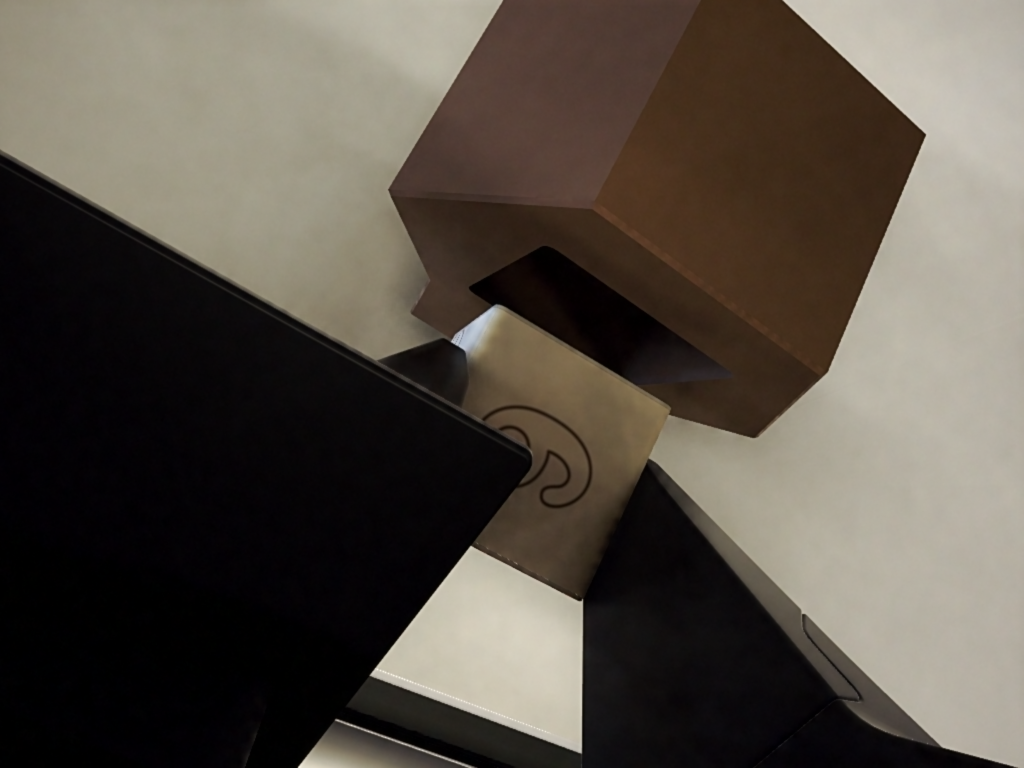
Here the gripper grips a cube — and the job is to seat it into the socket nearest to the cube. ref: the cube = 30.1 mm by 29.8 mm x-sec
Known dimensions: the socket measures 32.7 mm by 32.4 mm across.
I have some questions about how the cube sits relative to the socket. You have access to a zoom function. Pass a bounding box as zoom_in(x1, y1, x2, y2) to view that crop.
zoom_in(370, 30, 920, 580)
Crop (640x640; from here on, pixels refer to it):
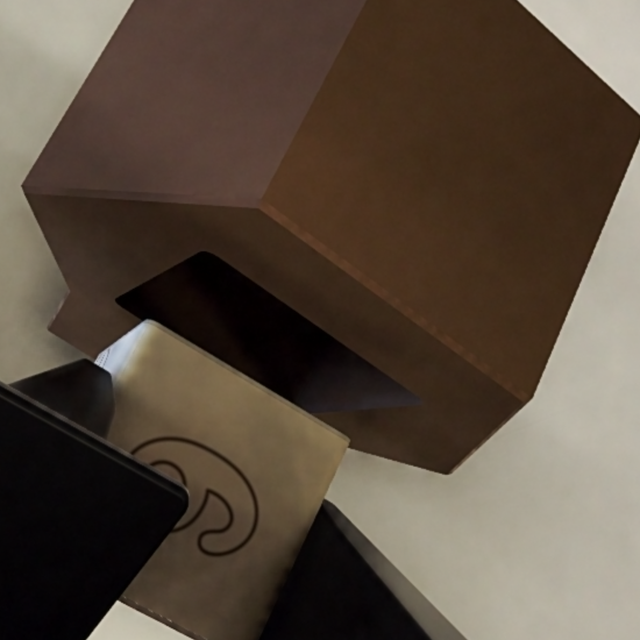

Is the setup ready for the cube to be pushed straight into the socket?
No. Roll the cube 6° clockwise, as seen from its rear end. Move the cube 2.1 mm right and 8.0 mm closer to the camera. Then slide it straight in.

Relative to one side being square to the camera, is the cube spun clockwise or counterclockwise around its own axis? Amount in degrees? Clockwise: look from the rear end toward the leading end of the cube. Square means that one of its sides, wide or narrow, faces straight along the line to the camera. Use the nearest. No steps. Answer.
clockwise, 14°
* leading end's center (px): (214, 392)
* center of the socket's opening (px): (254, 347)
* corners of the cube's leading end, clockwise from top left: (97, 354), (149, 316), (355, 439), (261, 449)
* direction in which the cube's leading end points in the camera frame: [0.45, -0.87, 0.20]
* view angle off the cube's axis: 76°
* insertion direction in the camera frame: [0.45, -0.86, 0.22]
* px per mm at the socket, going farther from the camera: 2.6
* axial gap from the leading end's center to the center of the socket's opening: 5.7 mm
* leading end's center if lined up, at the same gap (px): (235, 385)
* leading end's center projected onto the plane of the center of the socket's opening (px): (232, 357)
